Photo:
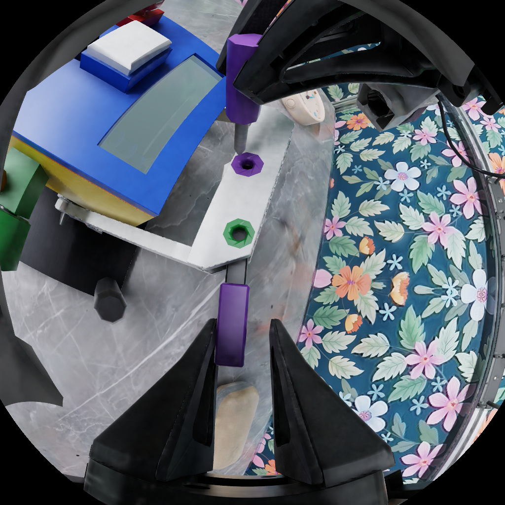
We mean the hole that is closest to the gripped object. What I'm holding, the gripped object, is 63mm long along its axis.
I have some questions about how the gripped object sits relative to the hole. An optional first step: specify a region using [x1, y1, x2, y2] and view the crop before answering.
[180, 90, 280, 190]
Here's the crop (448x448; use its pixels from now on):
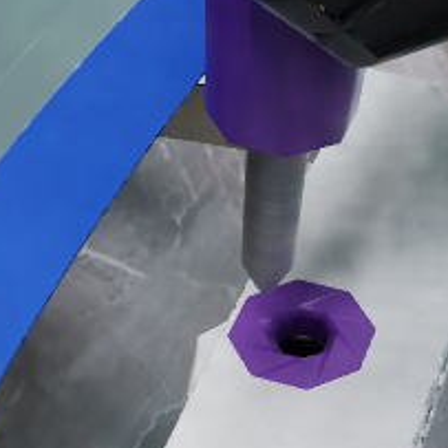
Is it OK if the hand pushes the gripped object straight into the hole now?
Not yet. Tilt the gripped object's tail end 4 degrees to the left and 5 degrees further from the camera, pivoting on its leading end. Shift the gripped object 4 mm to the right and 2 mm nearer to the camera. Then guide it straight in.
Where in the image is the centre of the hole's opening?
(302, 331)
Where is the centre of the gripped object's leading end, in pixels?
(265, 284)
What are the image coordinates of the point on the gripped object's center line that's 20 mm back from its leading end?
(275, 168)
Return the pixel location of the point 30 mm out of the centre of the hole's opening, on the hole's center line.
(303, 144)
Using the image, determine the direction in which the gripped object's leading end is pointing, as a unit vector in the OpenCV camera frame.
[-0.10, 0.16, 0.98]
